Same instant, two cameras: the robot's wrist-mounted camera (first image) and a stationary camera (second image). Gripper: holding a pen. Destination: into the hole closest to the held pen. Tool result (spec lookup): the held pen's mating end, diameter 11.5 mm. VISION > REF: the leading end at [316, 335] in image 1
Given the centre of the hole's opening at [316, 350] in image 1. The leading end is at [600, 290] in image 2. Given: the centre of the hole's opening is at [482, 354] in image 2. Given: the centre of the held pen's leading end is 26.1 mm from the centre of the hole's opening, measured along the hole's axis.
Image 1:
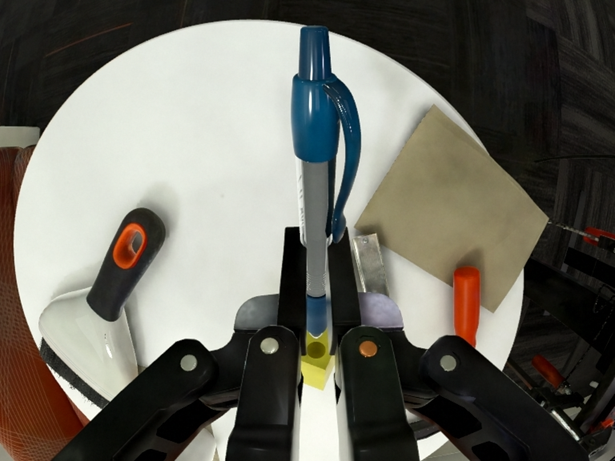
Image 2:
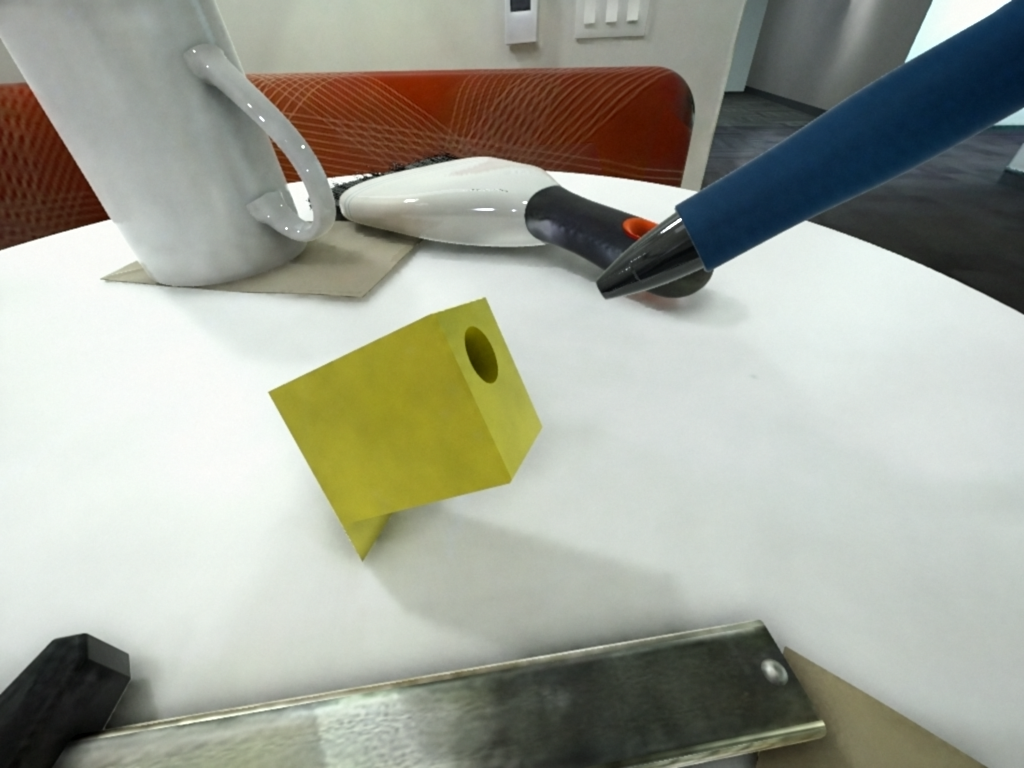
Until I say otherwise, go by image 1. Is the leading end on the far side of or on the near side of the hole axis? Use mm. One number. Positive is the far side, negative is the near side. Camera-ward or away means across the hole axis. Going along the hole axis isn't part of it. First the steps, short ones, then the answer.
Image 1: leading end at [316, 335], hole at [316, 350]
Image 2: leading end at [600, 290], hole at [482, 354]
Let g be the gap along the axis, d the offset away from image 1's camera, and s the offset to the right in image 1
s ≈ -0.2 mm
In image 1 it looks 8.4 mm out along the axis: 0.42 g + 0.91 d = 8.4
In image 2 it looks 23.1 mm out along the axis: 0.9 g + 0.19 d - 0.38 s = 23.1
Solving: g = 26.2 mm, d = -2.9 mm
So: -2.9
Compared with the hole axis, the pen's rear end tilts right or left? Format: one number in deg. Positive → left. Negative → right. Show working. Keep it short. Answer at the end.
Leading end at [316, 335]
50 mm back along its center line: [316, 291]
If it were straight, that would be at [317, 278]
The difference has a component of 0.1 px left
At about 2.45 px/mm, that's 0.1 / 2.45 = 0.0 mm
Its rear end leans asin(0.0 / 50) = 0° that way
So: 0
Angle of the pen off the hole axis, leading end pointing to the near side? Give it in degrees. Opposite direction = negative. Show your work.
If it were straight, the pen would be seen about 28° from end-on
It's seen about 21° from end-on
Its rear end leans 28 - 21 = 7° to the near side, so its leading end points to the far side
So: -7
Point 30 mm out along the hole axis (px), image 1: [316, 327]
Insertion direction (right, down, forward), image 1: [0.01, 0.75, 0.66]
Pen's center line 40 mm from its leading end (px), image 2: [881, 133]
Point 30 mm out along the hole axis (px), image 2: [628, 295]
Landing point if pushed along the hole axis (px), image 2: [475, 343]
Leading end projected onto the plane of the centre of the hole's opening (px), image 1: [315, 353]
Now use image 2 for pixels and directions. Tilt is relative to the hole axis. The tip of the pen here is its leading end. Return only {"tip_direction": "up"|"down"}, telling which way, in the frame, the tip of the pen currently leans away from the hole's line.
{"tip_direction": "down"}
